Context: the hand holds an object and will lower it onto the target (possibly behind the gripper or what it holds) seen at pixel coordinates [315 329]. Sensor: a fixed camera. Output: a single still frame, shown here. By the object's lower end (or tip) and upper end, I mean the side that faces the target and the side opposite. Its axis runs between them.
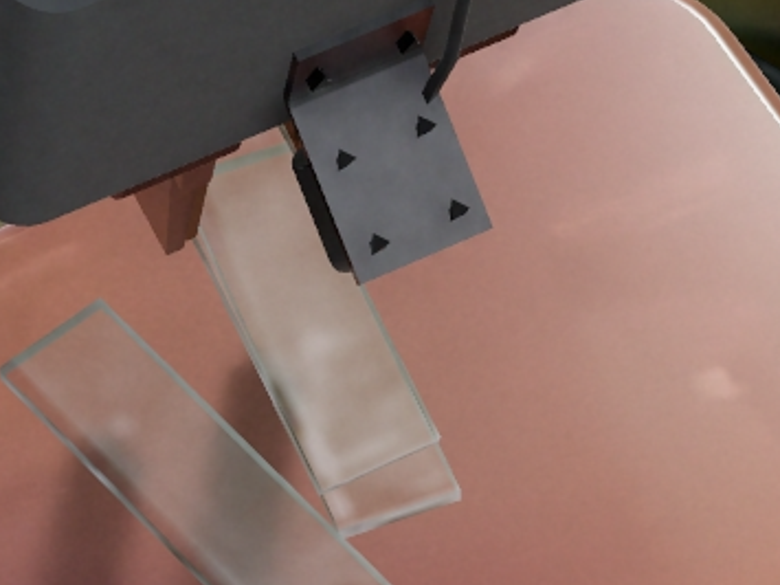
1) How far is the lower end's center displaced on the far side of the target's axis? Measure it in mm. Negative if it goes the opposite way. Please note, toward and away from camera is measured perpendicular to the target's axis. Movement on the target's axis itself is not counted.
3
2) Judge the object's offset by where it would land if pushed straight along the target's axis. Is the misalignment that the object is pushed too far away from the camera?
Yes
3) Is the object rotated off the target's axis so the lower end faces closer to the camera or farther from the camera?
Farther
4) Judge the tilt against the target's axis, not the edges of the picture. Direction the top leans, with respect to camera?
Toward the camera.
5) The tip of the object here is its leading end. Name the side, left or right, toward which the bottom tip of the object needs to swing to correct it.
right
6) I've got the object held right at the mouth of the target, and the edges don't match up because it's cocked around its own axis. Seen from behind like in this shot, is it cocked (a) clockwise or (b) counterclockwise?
b
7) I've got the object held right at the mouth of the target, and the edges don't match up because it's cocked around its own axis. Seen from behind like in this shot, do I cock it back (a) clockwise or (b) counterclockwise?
a
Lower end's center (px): [273, 258]
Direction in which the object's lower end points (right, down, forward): [-0.18, 0.31, 0.93]
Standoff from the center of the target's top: 20 mm
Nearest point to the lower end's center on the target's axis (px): [311, 269]
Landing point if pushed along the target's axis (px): [278, 318]
